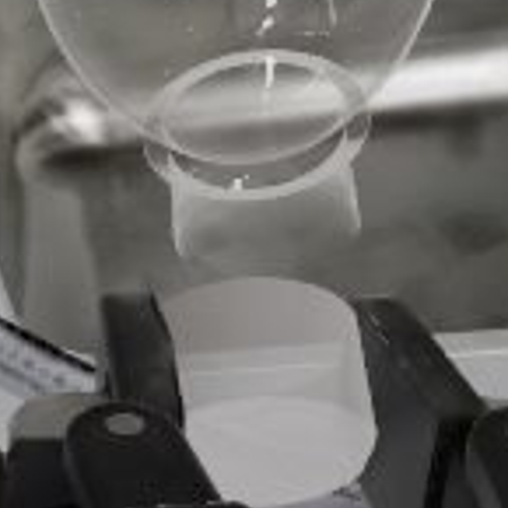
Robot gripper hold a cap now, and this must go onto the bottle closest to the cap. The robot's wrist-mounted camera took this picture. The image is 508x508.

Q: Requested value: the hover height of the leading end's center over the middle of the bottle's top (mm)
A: 34.5 mm

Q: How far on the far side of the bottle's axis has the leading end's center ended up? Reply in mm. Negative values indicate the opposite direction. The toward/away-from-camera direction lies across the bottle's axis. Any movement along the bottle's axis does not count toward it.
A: 0.3

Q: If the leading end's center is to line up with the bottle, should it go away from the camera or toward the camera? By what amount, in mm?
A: Toward, 0.3 mm

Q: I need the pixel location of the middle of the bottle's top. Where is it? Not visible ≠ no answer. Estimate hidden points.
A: (255, 137)

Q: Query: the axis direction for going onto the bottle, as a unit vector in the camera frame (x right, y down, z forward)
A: [0.03, -0.84, 0.54]

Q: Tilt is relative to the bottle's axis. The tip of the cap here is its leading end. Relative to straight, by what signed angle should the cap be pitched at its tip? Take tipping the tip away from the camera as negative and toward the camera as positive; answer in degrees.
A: +3°

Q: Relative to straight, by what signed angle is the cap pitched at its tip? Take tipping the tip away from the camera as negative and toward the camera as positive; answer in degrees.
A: -3°

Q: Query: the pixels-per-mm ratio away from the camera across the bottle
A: 4.2

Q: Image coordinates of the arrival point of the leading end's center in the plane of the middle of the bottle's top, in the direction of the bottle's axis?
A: (226, 142)

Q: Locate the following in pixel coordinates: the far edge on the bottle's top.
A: (261, 202)

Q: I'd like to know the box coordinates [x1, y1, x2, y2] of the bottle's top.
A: [142, 60, 370, 203]

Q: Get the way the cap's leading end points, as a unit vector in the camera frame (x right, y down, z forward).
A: [0.03, -0.81, 0.58]
